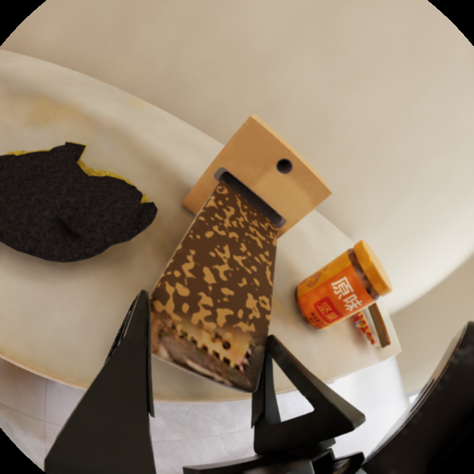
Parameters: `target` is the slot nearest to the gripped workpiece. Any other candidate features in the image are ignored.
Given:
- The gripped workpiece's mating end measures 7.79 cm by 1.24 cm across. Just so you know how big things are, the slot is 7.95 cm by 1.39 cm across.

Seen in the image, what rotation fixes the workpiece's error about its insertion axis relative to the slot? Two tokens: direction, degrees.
anticlockwise 2
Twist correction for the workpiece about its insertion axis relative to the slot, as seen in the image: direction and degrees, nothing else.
counterclockwise 2°
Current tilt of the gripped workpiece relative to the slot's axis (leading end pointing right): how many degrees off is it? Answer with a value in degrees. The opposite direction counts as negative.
1
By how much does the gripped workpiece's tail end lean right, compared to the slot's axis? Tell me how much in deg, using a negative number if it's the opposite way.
-1
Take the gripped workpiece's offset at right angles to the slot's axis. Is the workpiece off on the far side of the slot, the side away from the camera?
Yes
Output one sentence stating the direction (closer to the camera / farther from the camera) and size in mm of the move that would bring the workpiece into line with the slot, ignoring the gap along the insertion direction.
Move it 4.2 mm closer to the camera.
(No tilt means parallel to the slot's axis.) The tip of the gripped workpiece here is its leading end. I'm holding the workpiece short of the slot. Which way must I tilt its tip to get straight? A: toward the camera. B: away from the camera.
B
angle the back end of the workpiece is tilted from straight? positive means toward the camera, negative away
-4°
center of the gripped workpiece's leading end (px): [248, 207]
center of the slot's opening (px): [251, 199]
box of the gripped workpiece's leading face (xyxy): [216, 179, 279, 233]
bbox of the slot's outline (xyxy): [217, 169, 283, 226]
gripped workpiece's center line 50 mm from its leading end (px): [239, 240]
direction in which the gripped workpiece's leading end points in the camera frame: [0.20, -0.63, 0.75]
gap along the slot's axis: 11.9 mm
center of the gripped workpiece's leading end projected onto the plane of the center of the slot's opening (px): [250, 202]
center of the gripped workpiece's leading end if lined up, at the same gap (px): [250, 204]
